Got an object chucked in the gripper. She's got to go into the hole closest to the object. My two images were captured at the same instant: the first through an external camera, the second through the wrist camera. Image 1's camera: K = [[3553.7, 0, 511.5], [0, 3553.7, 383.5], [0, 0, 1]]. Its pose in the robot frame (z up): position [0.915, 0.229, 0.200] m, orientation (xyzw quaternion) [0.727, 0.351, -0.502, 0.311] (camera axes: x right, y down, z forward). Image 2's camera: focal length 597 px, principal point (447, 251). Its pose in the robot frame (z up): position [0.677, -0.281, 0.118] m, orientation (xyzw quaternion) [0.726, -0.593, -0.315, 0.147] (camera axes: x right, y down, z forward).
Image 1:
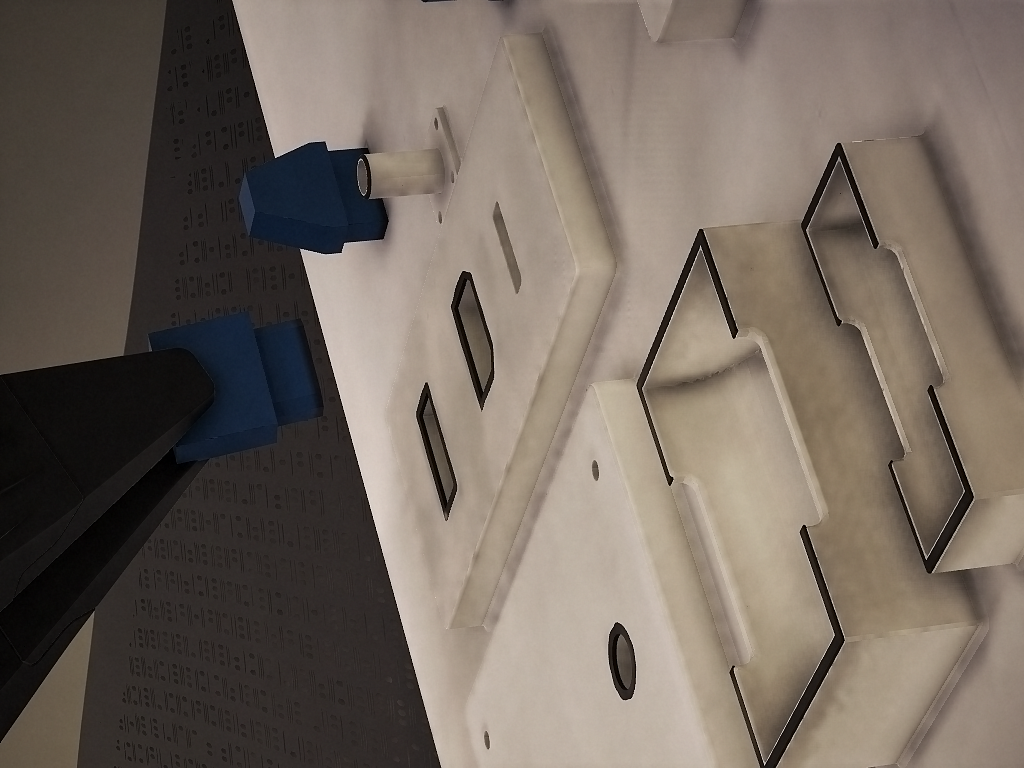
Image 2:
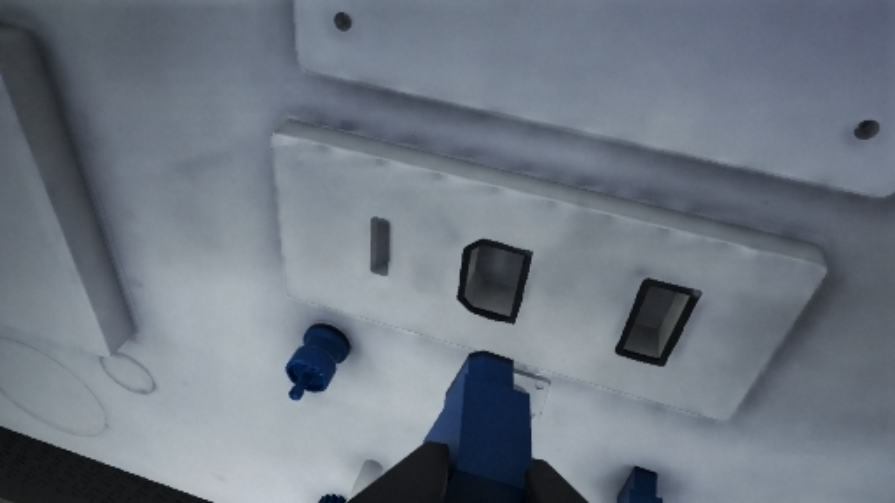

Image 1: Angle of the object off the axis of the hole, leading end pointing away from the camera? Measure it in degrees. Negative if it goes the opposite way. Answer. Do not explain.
-9
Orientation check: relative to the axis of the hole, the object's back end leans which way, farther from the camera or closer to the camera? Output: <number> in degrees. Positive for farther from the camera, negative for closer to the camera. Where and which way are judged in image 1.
9
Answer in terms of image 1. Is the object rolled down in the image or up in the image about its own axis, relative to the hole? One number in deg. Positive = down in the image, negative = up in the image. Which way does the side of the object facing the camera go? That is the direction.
15
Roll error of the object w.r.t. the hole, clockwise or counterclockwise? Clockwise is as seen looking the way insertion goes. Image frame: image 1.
clockwise
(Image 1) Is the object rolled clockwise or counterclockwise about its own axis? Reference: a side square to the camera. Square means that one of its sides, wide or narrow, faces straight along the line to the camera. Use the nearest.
counterclockwise
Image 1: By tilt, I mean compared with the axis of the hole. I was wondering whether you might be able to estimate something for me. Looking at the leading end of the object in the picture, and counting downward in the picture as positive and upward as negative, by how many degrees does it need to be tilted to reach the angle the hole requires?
+7°
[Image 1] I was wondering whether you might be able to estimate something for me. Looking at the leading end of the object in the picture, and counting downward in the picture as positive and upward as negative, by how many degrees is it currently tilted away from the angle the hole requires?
-7°
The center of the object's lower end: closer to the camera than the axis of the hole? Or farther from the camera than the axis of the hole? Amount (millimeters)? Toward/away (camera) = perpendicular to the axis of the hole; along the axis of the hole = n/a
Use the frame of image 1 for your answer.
3 mm farther
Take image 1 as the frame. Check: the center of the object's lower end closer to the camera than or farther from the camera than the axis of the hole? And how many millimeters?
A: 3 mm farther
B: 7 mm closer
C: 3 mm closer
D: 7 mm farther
A
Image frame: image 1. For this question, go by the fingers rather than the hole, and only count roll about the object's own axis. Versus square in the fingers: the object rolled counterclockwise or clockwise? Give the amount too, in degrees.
15° clockwise
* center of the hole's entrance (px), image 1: (473, 334)
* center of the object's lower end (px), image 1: (311, 365)
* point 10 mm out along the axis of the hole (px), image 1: (419, 340)
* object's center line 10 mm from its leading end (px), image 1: (256, 378)
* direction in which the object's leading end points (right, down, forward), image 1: [0.96, -0.23, 0.15]
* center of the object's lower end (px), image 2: (476, 380)
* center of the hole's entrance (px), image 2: (491, 281)
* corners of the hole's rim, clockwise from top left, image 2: (472, 241), (524, 255), (509, 319), (461, 305)
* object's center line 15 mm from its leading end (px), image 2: (472, 448)
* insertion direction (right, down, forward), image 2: [0.28, -0.59, 0.76]
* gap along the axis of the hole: 29 mm
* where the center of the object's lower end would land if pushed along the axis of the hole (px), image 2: (507, 284)
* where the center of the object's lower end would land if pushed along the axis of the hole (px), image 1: (470, 349)
